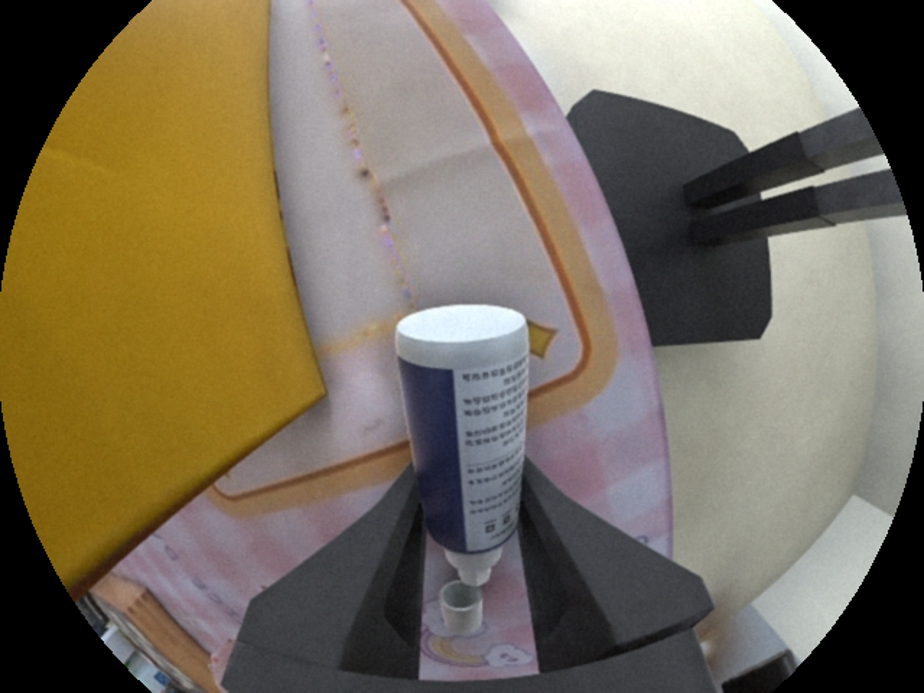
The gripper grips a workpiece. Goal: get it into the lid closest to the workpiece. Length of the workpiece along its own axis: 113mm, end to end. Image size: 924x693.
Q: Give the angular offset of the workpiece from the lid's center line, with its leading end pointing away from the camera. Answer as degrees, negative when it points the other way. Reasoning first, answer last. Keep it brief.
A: If it were straight, the workpiece would be seen about 42° from end-on
It's seen about 28° from end-on
Its back end leans 42 - 28 = 14° towards the camera, so its leading end points away from the camera
=> 14
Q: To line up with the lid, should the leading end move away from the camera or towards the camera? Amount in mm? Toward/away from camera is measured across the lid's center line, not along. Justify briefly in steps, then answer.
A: Leading end at (474, 573), lid at (460, 594)
Gap along the axis ≈ 4.7 mm
Pushed straight in, it lands at (475, 579)
Its miss has a component of 14.1 px away from the camera
Scale that way ≈ 1.62 px/mm
Offset = 14.1 / 1.62 = 8.7 mm
=> Towards, 8.7 mm
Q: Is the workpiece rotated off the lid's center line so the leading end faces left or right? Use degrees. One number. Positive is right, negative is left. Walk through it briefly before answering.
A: Leading end at (474, 573)
50 mm back along its center line: (471, 504)
If it were straight, that would be at (471, 481)
The difference has a component of 2.0 px left
At about 2.9 px/mm, that's 2.0 / 2.9 = 0.7 mm
Its back end leans asin(0.7 / 50) = 1° that way, so its leading end points right
=> 1
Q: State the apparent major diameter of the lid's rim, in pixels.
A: 36 px
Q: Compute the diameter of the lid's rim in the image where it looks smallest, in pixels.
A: 26 px
